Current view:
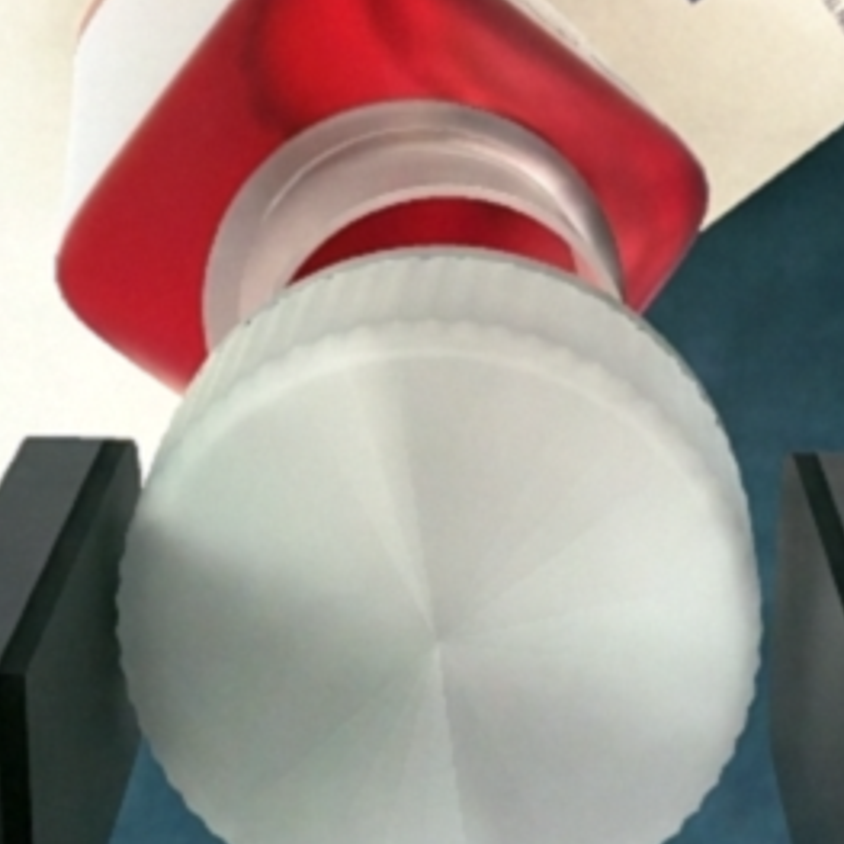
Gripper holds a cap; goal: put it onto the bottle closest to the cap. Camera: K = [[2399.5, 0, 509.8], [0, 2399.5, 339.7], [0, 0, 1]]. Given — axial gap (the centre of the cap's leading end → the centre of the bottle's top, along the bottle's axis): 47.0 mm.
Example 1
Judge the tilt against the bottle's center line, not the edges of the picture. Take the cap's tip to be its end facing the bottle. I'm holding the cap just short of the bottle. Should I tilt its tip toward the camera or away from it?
Toward the camera.

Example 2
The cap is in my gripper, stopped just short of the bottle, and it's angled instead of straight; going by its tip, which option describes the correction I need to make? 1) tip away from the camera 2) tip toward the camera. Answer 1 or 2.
2

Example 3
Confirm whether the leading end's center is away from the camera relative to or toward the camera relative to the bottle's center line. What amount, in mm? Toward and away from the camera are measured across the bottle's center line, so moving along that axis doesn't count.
toward, 6.2 mm

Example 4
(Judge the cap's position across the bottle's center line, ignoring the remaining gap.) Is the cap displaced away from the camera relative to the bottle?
No

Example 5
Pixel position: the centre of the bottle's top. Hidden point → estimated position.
(443, 374)

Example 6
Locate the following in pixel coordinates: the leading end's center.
(449, 534)

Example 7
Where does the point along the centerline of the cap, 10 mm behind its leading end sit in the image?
(445, 589)

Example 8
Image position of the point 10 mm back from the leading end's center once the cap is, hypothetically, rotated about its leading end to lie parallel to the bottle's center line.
(470, 593)

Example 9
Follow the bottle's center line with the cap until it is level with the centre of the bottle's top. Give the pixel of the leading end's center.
(376, 329)
